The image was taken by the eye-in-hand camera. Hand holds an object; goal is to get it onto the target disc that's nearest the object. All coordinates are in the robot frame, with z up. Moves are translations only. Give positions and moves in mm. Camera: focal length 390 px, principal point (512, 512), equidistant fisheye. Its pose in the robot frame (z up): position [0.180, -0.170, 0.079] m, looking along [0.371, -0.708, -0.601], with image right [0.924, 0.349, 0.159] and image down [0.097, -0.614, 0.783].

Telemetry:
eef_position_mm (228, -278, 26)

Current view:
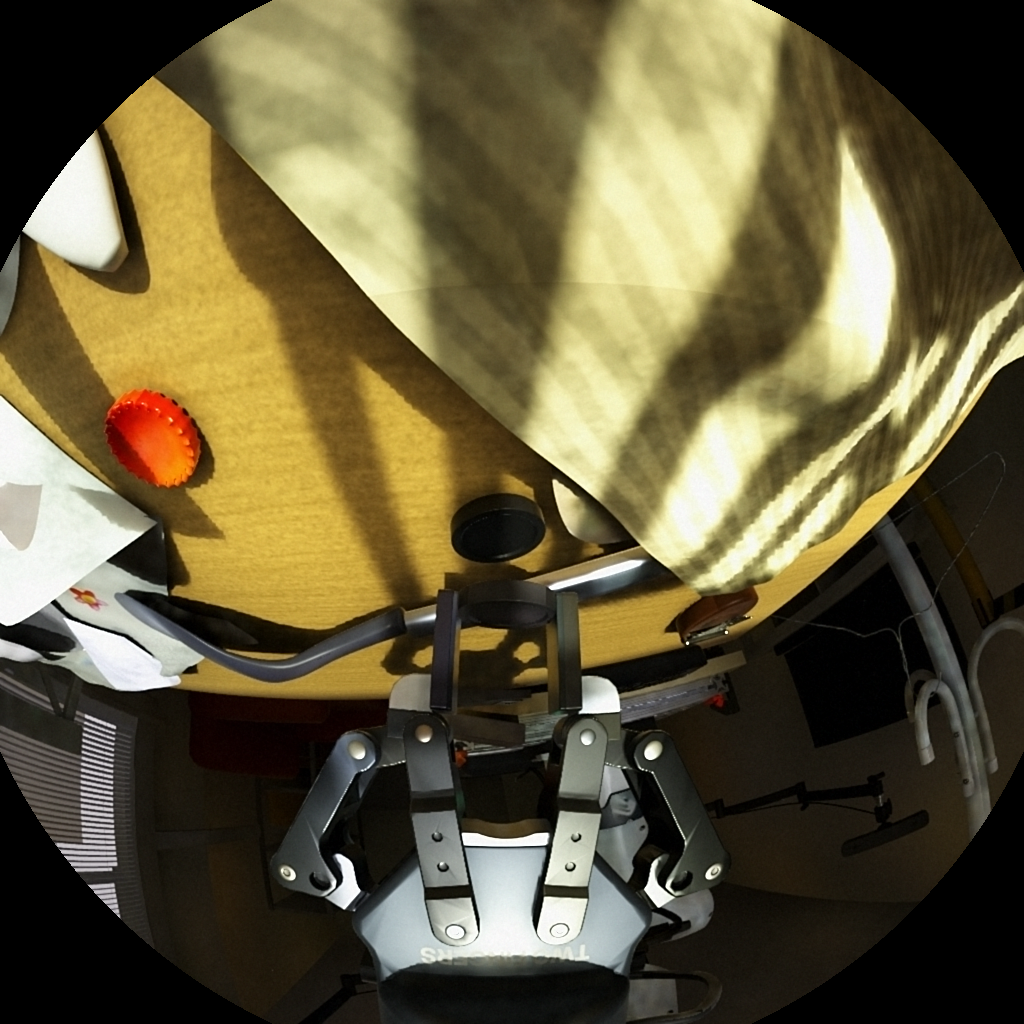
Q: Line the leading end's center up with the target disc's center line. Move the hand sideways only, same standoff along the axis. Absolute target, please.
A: (226, -272, 26)
